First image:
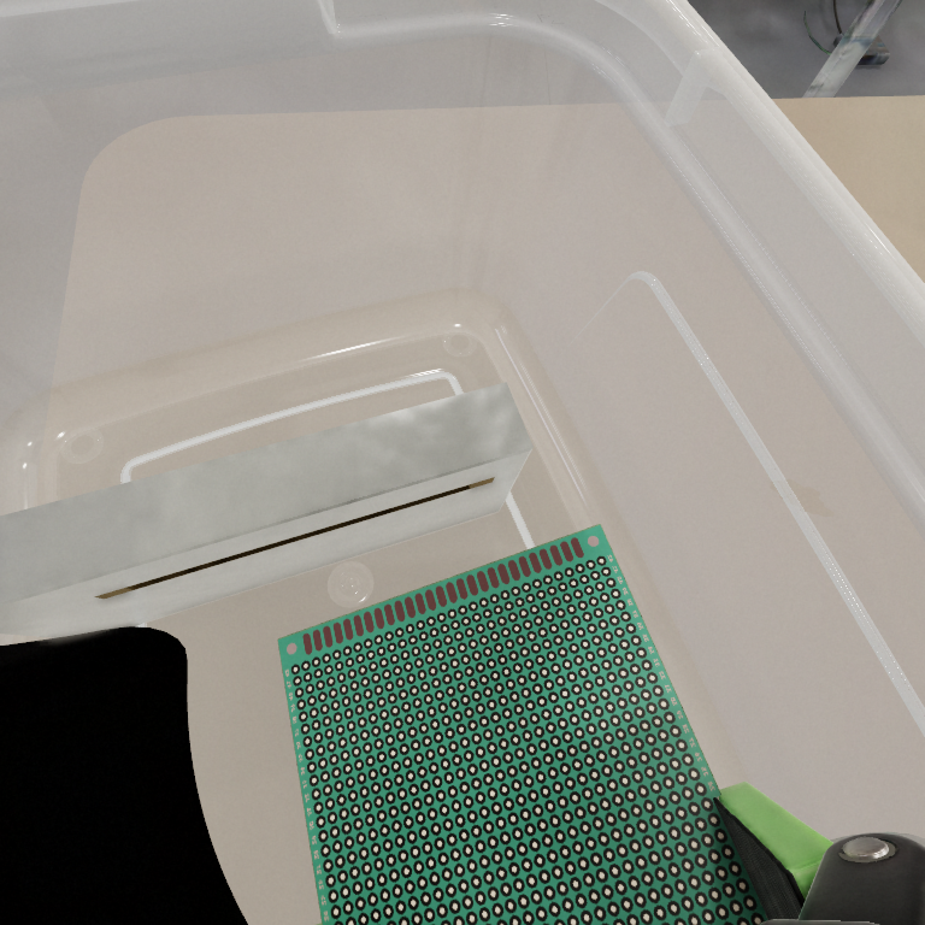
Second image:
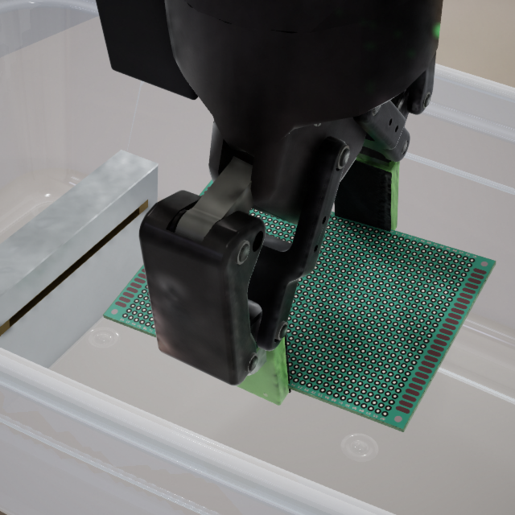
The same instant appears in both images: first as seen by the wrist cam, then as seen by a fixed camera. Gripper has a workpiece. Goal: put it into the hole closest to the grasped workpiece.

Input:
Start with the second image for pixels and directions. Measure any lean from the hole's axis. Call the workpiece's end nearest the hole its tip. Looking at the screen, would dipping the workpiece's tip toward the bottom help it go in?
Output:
No
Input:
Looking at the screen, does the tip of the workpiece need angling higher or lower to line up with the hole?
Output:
Higher
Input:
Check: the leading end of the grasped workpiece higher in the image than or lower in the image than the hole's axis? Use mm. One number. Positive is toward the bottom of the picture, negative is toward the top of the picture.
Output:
-19.1
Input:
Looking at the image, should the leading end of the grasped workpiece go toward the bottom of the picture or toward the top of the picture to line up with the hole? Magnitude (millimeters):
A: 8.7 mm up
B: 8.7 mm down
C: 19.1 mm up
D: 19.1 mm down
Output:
D
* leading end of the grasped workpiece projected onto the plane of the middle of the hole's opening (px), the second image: [117, 225]
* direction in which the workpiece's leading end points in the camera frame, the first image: [-0.30, -0.86, 0.41]
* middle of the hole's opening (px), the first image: [310, 534]
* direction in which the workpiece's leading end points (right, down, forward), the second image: [-0.86, -0.29, 0.42]
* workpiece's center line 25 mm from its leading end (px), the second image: [216, 261]
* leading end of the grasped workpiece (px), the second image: [161, 243]
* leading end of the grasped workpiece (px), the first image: [437, 582]
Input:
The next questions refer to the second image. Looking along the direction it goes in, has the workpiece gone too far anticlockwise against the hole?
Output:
Yes
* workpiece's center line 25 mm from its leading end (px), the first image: [470, 693]
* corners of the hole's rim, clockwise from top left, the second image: [9, 319], [139, 207], [139, 214], [9, 327]
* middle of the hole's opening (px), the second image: [78, 263]
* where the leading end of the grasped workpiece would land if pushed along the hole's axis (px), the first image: [412, 501]
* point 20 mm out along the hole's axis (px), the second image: [123, 281]
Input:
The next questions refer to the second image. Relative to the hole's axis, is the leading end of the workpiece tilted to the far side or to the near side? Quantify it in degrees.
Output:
5° to the far side
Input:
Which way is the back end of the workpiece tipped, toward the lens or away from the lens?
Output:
Toward the lens
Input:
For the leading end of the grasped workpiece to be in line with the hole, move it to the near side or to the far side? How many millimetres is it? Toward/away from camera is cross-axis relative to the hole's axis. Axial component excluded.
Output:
17.1 mm to the near side
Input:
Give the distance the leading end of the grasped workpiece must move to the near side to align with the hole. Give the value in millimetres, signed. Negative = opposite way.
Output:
17.1
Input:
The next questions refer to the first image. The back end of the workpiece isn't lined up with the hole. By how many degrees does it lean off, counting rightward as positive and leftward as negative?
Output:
-2°
